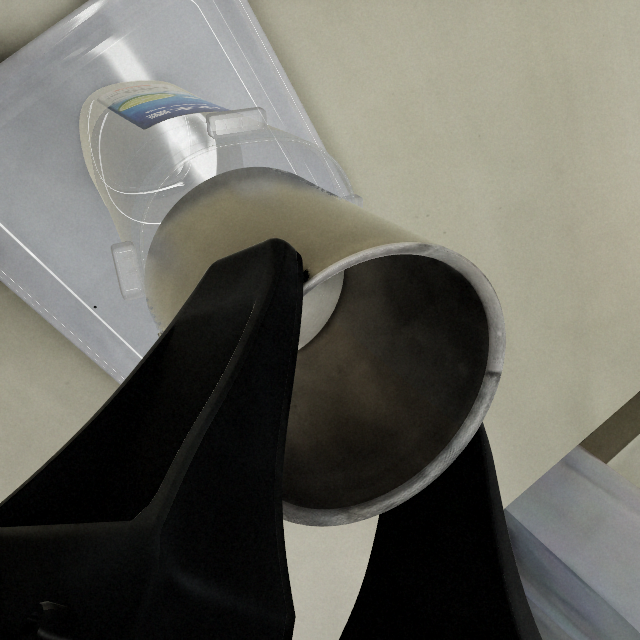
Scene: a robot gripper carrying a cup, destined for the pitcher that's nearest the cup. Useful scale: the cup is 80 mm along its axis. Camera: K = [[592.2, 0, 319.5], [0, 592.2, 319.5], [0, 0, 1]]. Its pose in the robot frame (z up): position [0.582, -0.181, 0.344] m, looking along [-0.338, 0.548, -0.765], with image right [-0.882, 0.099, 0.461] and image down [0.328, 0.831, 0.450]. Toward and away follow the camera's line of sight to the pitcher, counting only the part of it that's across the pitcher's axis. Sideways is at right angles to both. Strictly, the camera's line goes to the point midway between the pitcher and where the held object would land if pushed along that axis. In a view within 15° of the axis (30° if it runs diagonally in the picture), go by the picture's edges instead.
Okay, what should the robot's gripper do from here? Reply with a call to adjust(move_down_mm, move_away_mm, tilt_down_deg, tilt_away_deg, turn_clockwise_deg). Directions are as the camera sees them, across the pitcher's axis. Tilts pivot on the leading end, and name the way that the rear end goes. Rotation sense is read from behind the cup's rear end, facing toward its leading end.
adjust(-6.7, 0.2, 1, 4, 0)

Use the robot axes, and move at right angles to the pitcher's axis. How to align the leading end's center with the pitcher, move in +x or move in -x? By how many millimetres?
6 mm -x

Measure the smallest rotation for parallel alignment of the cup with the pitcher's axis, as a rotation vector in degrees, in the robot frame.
[-4, -1, 0]

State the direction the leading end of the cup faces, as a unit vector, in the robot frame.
[-0.01, 0.07, -1.00]

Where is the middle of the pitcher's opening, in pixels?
[259, 253]

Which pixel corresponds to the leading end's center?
[252, 274]

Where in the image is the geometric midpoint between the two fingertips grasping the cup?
[366, 354]

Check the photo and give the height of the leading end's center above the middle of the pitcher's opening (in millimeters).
6

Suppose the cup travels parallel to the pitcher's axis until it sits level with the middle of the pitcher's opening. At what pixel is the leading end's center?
[245, 266]

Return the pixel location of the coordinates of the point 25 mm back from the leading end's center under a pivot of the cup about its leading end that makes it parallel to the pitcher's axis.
[284, 307]
